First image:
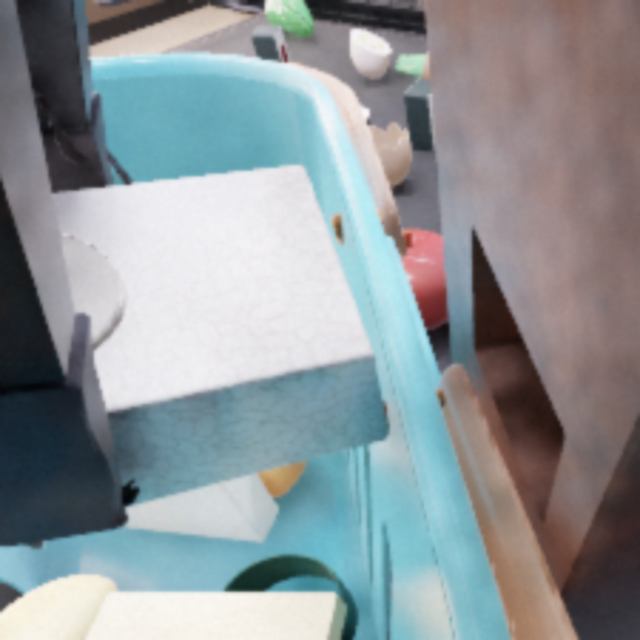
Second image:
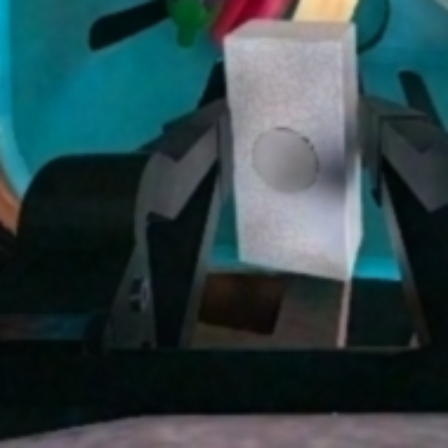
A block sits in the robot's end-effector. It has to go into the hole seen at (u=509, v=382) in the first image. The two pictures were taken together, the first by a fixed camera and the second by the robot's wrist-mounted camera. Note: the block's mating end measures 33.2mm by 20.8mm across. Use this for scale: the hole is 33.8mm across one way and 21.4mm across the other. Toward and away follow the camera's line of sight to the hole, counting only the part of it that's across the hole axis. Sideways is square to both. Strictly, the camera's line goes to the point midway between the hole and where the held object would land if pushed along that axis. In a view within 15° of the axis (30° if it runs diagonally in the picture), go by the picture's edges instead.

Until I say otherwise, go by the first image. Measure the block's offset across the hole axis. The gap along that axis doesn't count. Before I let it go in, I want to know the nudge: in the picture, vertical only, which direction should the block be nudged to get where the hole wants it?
Down

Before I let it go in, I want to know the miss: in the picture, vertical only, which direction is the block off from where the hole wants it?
Up

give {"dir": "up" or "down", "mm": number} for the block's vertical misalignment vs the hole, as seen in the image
{"dir": "up", "mm": 13.0}

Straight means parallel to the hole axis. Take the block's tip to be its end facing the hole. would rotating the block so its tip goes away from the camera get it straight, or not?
no

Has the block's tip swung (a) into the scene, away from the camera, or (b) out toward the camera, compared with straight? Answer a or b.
a

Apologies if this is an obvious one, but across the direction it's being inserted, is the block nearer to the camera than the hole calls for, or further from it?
further
